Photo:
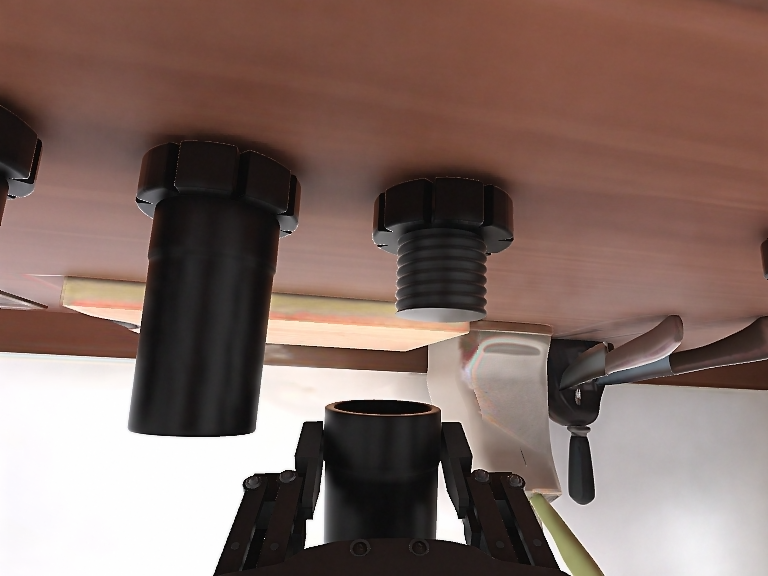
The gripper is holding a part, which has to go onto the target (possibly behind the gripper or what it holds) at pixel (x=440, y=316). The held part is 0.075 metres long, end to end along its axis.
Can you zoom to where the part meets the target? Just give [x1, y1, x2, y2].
[200, 156, 620, 576]
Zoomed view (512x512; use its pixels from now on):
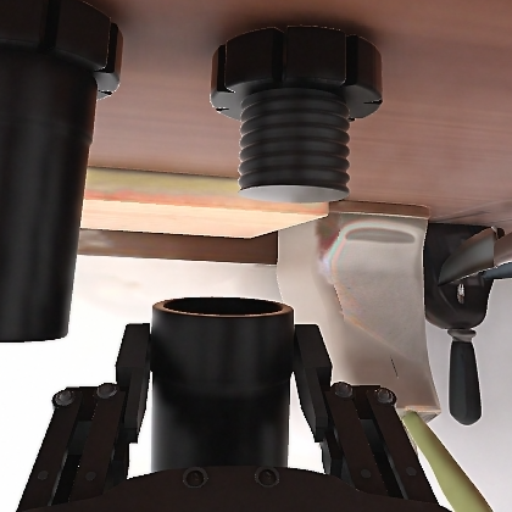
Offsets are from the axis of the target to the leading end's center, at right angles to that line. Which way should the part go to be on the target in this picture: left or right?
right
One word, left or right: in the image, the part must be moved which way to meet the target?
right
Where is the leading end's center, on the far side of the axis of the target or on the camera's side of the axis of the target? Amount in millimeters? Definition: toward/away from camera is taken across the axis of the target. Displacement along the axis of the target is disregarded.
Unclear from this view: probably between 6 mm to the camera's side and 4 mm to the far side. I'd look again from closer, or from another side.
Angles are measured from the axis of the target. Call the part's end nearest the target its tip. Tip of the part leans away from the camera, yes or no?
No
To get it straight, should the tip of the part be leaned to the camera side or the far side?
Lean it 6° to the far side.
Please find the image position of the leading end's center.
(223, 305)
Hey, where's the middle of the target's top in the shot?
(292, 195)
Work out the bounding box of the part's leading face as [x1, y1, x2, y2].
[152, 296, 293, 317]
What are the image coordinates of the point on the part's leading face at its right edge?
(293, 307)
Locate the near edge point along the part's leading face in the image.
(218, 316)
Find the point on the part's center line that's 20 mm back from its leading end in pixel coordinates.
(221, 372)
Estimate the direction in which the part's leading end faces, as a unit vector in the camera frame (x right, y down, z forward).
[0.02, -0.99, 0.10]
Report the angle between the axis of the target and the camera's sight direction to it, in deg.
81
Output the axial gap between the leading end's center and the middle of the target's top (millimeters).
35
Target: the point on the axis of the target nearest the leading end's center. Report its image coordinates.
(290, 308)
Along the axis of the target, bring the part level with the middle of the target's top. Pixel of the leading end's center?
(227, 192)
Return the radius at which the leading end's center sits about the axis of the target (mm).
21
